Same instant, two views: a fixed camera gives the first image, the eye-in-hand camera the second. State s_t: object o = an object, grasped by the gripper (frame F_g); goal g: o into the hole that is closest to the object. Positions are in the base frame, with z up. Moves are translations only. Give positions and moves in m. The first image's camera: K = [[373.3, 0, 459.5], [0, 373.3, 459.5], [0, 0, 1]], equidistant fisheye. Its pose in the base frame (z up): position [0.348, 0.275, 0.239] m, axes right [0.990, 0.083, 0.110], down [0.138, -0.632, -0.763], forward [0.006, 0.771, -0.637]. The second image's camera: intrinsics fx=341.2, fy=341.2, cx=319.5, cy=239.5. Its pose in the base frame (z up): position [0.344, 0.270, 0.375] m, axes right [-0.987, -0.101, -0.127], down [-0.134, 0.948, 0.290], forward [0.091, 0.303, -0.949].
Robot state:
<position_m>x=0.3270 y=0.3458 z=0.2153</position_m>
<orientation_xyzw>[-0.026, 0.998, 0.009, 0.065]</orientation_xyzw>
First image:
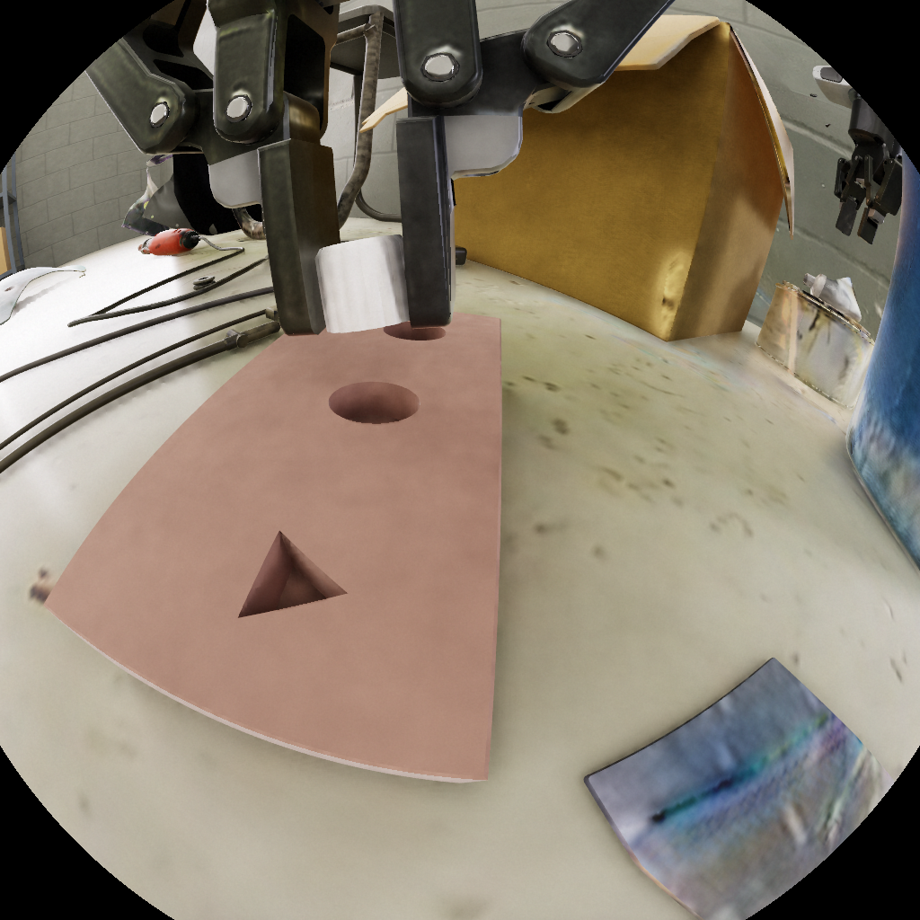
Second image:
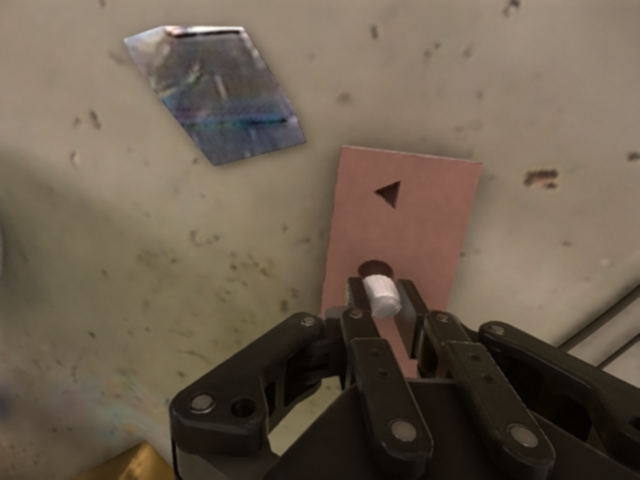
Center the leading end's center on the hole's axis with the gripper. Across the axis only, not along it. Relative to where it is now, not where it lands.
x=-0.0001 y=0.0003 z=0.0000
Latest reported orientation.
[-0.026, 0.998, 0.009, 0.065]
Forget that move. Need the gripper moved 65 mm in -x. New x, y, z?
x=0.2620 y=0.3458 z=0.2153
